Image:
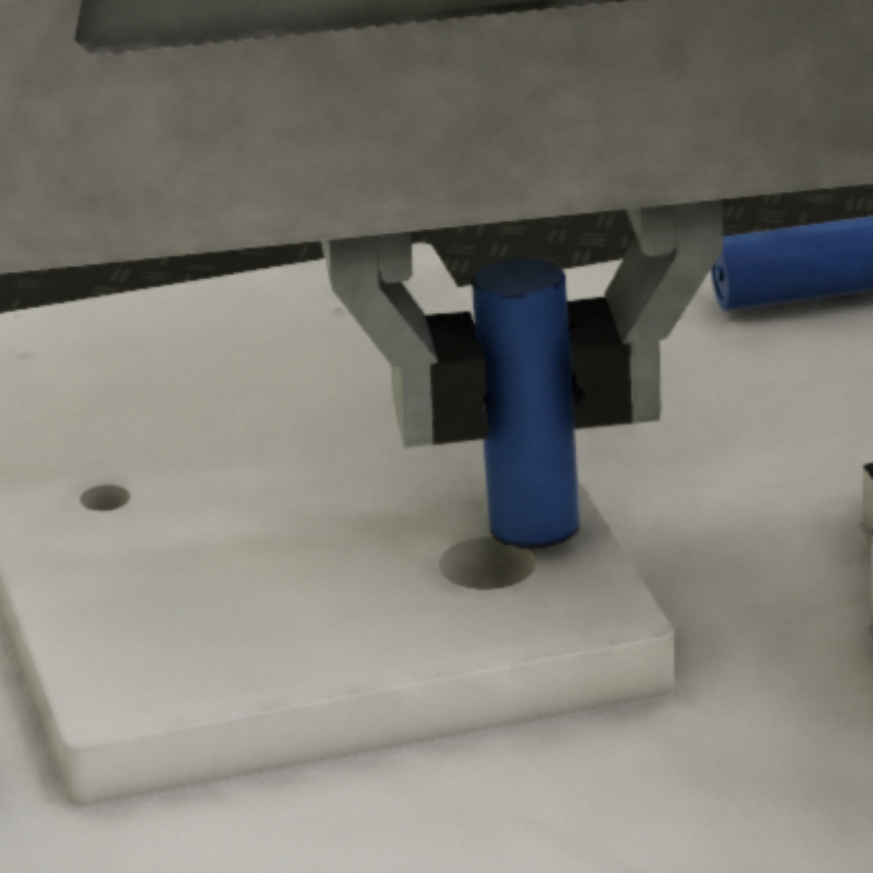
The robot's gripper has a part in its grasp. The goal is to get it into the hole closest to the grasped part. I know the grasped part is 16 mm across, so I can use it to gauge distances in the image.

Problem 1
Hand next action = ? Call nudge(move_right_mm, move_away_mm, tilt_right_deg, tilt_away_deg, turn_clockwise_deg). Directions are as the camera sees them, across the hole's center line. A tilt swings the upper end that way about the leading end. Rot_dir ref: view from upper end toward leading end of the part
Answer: nudge(-8.5, -8.2, 2, -4, 0)
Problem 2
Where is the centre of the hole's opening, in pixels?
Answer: [487, 562]
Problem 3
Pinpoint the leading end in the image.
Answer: [534, 528]
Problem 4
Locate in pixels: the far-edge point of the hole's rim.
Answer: [486, 536]
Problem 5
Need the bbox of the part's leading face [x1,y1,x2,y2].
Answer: [489, 507, 580, 550]
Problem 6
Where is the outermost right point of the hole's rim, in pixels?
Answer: [535, 561]
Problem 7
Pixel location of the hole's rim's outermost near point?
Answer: [487, 588]
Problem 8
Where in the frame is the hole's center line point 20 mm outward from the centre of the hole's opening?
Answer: [483, 463]
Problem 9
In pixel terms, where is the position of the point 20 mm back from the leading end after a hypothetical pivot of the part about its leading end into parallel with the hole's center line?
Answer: [532, 430]
